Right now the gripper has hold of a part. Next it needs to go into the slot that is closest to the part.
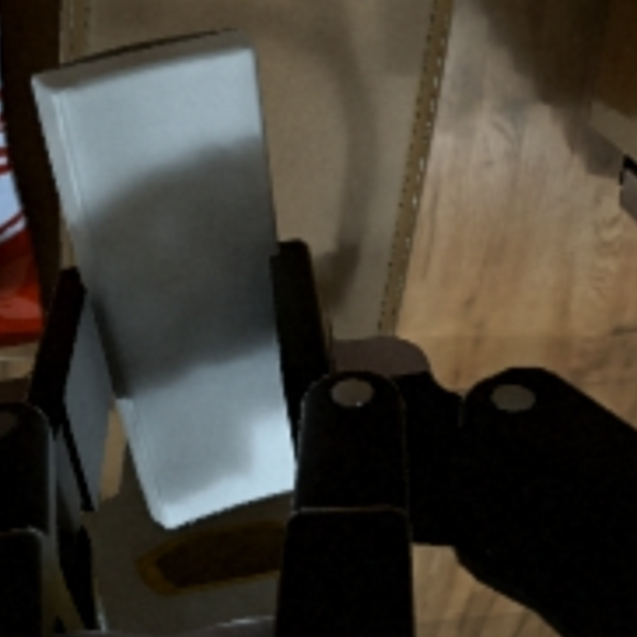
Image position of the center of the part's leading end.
[229, 498]

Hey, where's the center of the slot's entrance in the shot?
[239, 553]

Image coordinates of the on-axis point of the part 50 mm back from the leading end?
[188, 293]

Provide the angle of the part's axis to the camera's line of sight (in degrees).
41.3 degrees

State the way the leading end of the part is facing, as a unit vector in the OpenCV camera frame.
[0.11, 0.85, 0.52]

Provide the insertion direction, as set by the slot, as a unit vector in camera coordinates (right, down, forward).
[-0.09, 0.90, 0.43]

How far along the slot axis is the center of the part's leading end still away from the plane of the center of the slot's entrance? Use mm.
17.1 mm

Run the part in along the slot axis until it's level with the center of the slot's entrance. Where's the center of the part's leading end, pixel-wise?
[224, 555]

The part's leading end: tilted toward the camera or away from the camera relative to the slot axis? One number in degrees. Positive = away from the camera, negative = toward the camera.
6.5

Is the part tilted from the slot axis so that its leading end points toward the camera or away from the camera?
Away

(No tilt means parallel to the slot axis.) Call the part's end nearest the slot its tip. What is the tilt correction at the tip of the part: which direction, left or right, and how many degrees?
Left, 11.0°

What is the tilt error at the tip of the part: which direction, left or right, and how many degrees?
Right, 11.0°

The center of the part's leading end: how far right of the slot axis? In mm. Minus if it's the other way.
-3.1

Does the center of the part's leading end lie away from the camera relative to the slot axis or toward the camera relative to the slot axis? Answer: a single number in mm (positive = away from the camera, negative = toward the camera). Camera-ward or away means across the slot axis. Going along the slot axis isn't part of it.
-1.2
